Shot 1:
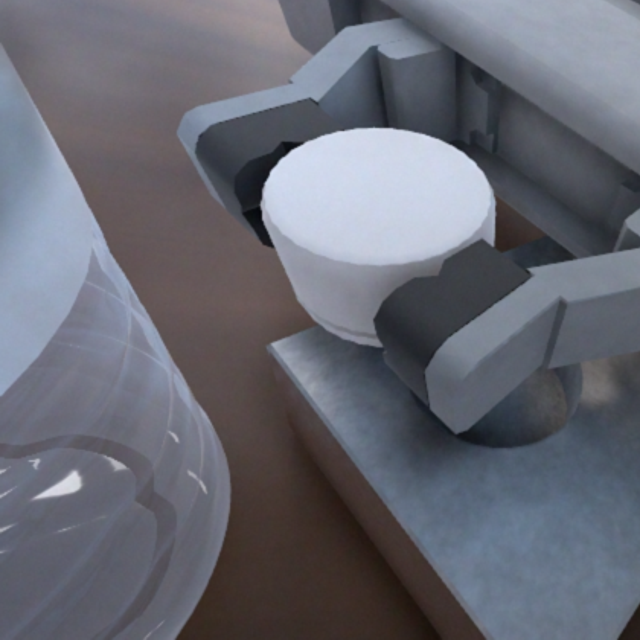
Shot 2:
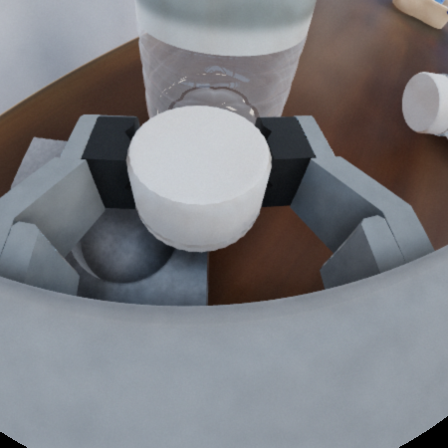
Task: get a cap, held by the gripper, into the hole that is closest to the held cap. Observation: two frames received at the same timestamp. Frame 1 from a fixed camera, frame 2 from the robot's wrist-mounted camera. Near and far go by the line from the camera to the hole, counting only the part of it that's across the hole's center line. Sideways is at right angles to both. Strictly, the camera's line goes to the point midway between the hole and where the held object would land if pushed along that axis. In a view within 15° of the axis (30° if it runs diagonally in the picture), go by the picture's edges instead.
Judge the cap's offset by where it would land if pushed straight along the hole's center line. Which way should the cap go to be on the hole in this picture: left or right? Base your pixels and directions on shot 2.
left
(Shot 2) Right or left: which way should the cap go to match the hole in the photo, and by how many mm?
Left, 22.1 mm
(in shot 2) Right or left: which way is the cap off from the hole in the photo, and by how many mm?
Right, 22.1 mm
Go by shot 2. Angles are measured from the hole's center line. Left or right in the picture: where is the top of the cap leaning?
Right
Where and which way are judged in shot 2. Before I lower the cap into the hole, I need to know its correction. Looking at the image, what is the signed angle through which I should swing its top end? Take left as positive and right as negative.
3°
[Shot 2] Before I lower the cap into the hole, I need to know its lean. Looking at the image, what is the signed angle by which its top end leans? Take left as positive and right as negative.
-3°
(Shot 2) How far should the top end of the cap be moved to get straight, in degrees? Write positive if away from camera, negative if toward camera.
-9°
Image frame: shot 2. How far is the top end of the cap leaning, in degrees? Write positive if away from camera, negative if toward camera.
+9°
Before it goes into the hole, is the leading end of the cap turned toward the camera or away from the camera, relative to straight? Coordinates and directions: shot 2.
toward
